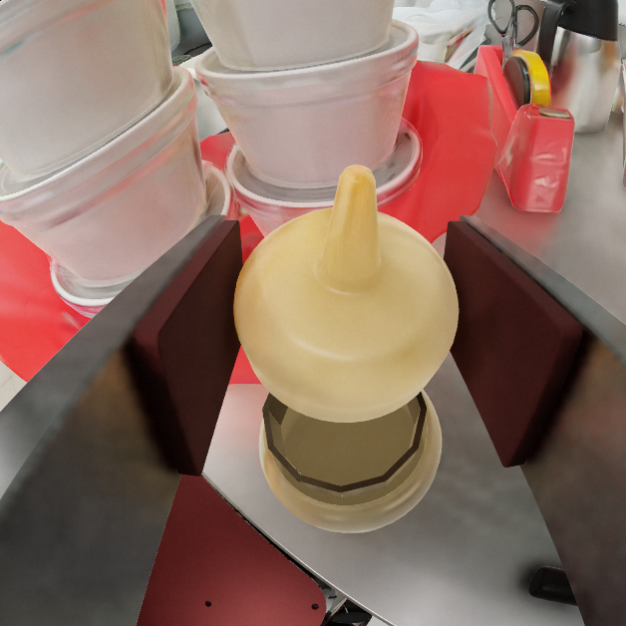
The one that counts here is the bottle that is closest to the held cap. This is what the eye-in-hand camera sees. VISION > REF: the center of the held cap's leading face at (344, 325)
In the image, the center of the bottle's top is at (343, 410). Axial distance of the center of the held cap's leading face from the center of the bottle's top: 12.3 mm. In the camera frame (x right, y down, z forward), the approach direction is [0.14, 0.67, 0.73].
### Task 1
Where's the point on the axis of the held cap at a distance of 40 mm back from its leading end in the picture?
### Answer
(357, 178)

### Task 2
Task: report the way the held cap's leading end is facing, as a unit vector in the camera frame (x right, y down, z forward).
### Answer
[0.02, 0.60, 0.80]

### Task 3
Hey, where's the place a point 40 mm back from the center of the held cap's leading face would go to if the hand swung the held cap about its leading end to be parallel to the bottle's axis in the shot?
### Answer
(320, 162)

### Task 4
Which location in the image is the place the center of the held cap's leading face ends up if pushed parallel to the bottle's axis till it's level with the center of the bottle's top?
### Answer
(348, 352)

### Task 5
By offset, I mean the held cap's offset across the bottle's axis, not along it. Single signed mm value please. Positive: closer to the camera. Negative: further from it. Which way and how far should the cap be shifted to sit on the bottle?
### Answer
14.5

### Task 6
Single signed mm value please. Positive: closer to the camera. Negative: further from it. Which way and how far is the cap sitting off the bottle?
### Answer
-14.5

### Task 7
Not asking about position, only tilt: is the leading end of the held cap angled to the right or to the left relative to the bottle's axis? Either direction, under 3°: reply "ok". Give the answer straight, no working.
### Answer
Left

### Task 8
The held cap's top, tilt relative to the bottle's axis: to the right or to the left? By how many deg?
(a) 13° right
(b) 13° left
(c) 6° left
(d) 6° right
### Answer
d

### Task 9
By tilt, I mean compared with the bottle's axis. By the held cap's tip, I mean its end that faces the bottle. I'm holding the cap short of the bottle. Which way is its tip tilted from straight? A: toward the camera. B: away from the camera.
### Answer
B

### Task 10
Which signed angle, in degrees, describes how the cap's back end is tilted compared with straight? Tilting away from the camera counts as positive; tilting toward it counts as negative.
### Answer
-6°
